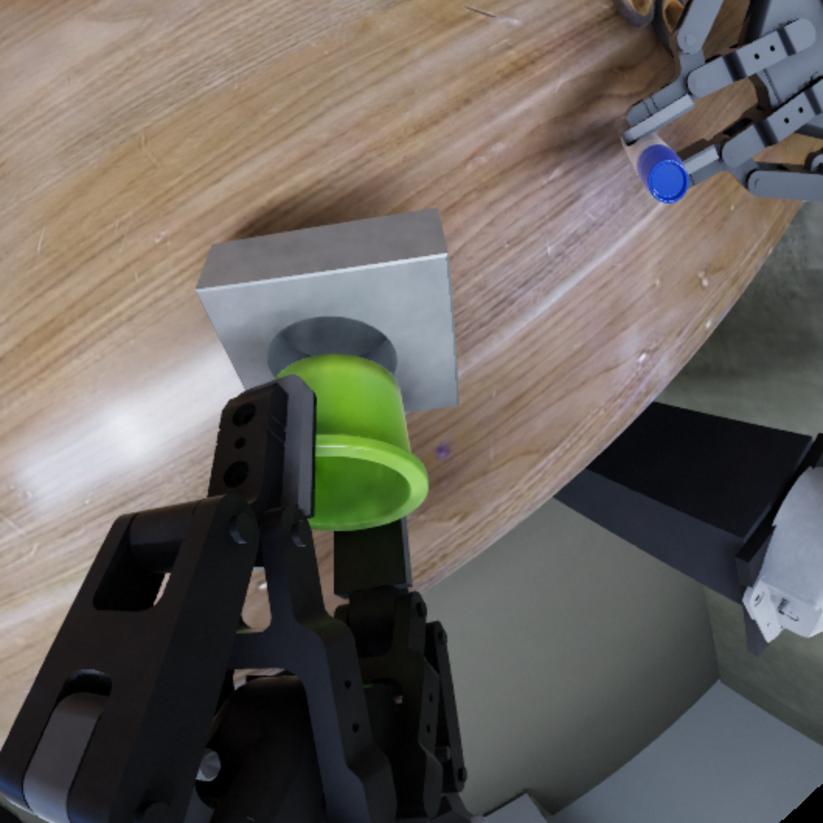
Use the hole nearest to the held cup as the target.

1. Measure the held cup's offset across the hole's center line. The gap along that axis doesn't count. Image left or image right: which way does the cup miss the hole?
Image right
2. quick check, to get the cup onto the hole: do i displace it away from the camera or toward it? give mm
away from the camera, 2.9 mm
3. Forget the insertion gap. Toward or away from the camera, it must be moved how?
Away from the camera
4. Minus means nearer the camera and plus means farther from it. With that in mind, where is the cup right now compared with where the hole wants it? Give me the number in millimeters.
-2.9 mm
